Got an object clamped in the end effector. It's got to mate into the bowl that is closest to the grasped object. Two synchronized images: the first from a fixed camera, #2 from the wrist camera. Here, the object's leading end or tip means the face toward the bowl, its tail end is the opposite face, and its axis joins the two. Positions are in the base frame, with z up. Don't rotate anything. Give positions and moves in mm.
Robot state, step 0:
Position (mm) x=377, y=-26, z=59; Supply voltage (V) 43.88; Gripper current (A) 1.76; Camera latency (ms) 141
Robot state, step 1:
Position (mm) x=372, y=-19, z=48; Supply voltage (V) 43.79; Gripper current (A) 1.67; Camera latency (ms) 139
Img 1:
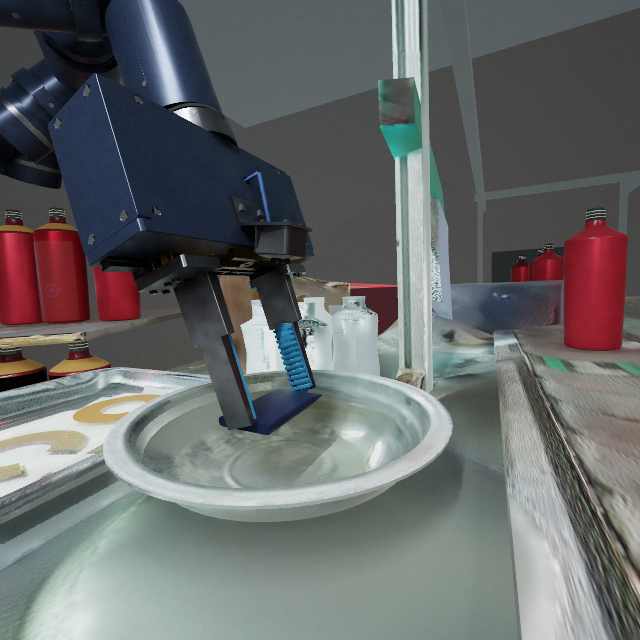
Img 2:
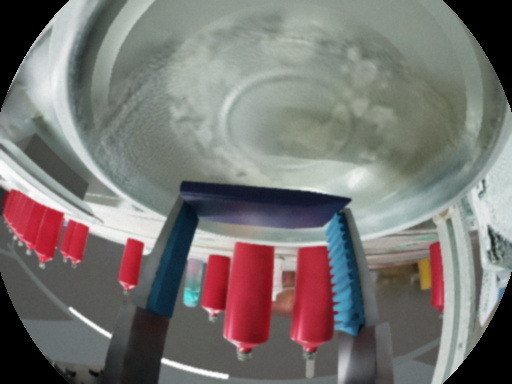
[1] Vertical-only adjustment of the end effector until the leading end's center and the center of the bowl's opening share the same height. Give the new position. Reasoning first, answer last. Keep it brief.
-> Now at x=372, y=-19, z=48
Move by x=0, y=0, z=-2
x: 372 + 0 = 372
y: -19 + 0 = -19
z: 48 - 2 = 46
Answer: x=372, y=-19, z=46
